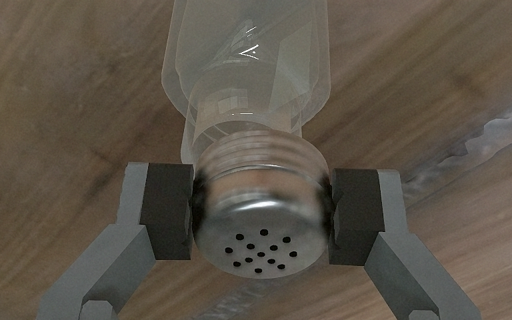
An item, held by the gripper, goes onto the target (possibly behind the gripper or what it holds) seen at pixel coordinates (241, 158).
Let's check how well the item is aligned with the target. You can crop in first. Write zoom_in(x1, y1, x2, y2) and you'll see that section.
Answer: zoom_in(110, 50, 370, 310)
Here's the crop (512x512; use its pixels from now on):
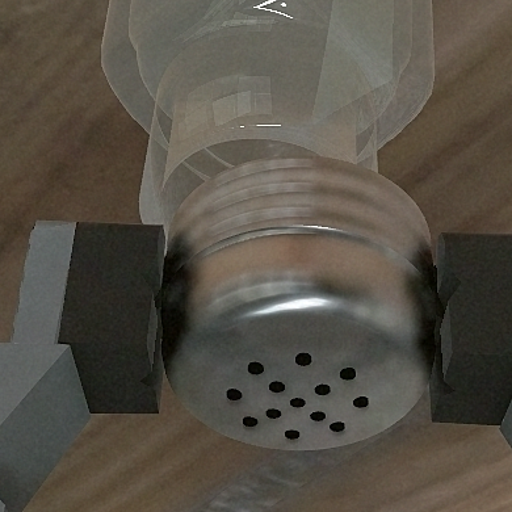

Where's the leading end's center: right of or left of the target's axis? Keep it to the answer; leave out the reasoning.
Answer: Right

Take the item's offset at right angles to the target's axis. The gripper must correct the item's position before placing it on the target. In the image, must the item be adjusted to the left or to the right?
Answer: To the left

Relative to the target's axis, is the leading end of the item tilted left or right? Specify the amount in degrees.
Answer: Left, 1°

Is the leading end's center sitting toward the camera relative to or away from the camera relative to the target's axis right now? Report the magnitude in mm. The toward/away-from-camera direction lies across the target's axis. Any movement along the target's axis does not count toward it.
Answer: Away, 2 mm

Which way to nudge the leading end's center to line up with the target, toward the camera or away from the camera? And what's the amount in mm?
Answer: Toward, 2 mm

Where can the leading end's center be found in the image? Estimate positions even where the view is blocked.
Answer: (298, 252)

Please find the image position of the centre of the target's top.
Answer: (259, 213)

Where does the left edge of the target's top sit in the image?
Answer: (138, 207)

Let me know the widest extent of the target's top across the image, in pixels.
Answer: 238 px

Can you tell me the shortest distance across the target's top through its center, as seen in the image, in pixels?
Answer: 167 px

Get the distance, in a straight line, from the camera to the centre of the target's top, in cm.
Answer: 14.0 cm

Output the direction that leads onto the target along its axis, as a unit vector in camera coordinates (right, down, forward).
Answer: [0.03, -0.71, 0.70]

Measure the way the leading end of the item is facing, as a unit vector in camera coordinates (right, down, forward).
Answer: [0.01, -0.71, 0.70]

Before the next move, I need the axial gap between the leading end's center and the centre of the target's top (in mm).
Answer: 5 mm

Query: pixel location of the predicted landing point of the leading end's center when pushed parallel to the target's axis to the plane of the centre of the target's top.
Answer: (299, 226)

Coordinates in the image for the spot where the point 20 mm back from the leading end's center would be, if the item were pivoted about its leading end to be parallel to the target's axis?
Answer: (294, 384)
